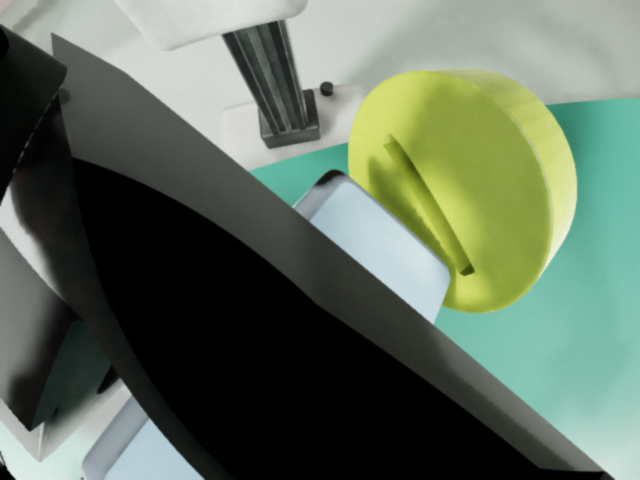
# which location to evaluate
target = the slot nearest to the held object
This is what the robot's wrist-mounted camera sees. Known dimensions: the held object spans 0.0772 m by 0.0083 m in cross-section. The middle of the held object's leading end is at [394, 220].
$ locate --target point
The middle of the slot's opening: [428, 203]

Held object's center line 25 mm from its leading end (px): [371, 258]
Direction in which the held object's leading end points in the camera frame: [0.52, -0.67, 0.53]
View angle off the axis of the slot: 45°
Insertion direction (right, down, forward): [0.82, -0.42, 0.40]
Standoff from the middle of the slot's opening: 17 mm
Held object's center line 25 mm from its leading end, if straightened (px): [353, 242]
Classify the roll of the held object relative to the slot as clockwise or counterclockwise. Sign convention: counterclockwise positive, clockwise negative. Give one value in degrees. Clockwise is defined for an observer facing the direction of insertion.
1
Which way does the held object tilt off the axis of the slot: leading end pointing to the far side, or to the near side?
Far side
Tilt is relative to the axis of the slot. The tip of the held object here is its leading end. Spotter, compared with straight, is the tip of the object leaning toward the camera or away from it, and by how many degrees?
Away from the camera, 9°
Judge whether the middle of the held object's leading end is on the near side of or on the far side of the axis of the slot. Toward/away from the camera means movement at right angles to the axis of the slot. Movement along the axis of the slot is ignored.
Far side
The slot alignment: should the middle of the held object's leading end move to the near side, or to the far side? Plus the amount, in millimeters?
Near side, 8 mm
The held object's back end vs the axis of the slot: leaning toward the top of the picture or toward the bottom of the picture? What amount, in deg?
Down, 22°
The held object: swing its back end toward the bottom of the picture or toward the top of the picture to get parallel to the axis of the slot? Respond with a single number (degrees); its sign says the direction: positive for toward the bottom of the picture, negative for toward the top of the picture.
-22
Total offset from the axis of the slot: 8 mm
